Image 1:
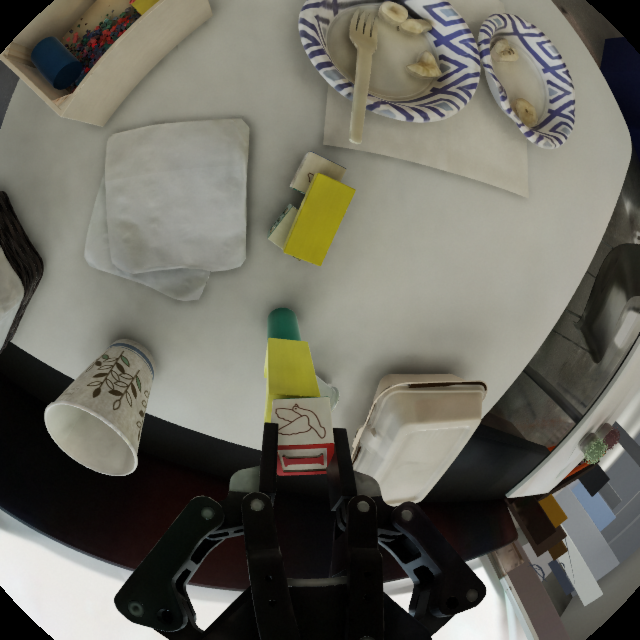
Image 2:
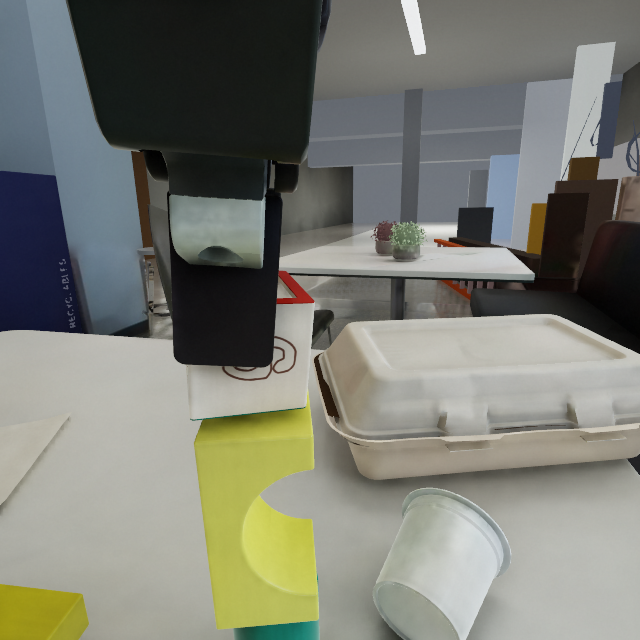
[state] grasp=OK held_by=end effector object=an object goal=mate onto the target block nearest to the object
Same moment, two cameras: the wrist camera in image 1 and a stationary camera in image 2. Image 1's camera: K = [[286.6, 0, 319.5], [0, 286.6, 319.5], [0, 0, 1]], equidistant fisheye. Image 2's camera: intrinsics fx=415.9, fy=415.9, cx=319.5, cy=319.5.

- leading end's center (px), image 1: [302, 415]
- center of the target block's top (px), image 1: [291, 414]
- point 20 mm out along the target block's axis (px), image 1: [294, 440]
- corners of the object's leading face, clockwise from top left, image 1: [272, 398], [329, 396], [329, 429], [279, 432]
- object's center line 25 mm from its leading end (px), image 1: [303, 453]
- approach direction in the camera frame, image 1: [-0.16, -0.45, 0.88]
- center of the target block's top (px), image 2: [257, 409]
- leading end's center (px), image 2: [242, 385]
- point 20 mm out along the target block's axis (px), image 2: [253, 341]
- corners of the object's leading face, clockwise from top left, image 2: [185, 365], [281, 358], [307, 408], [189, 421]
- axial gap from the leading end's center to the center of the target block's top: 5.1 mm
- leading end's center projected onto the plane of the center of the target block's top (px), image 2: [243, 401]
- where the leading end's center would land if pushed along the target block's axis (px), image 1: [301, 409]

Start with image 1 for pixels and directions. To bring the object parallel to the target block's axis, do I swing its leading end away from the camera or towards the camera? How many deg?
away, 4 degrees

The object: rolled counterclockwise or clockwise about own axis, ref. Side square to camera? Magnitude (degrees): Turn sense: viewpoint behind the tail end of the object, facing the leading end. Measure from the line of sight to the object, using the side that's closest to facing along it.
counterclockwise, 4 degrees

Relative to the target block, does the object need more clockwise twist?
Yes.

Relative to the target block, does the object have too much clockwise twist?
No.

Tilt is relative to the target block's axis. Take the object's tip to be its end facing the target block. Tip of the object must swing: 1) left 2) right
1

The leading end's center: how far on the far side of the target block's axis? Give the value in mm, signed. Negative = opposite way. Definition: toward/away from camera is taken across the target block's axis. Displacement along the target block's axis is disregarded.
-3.0

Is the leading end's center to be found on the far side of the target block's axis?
no

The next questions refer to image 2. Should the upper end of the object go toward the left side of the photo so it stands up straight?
Yes

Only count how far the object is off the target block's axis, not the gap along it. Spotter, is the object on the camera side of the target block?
No

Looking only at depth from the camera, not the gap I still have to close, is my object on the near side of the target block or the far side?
It's on the far side.
